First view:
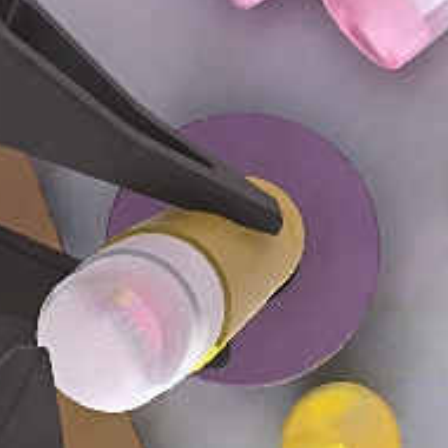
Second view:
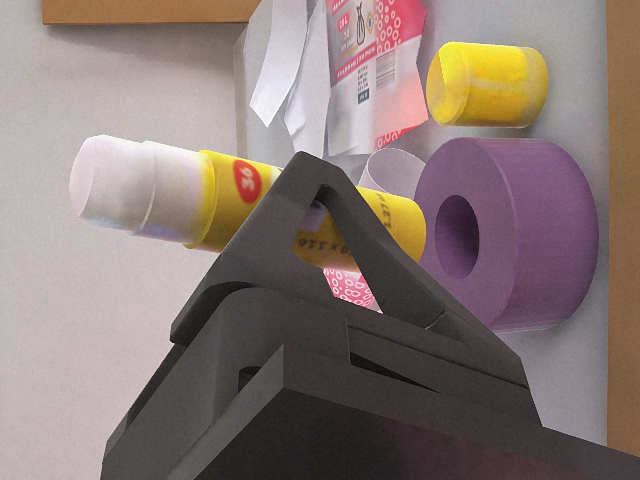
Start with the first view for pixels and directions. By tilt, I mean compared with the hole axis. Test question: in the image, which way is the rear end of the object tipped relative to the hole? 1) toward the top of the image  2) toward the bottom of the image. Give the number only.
2
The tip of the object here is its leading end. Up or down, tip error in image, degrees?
Up 16°
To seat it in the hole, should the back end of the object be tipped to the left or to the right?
right
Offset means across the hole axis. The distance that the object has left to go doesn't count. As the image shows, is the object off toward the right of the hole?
Yes
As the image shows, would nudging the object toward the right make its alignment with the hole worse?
Yes
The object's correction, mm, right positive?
-2.0 mm
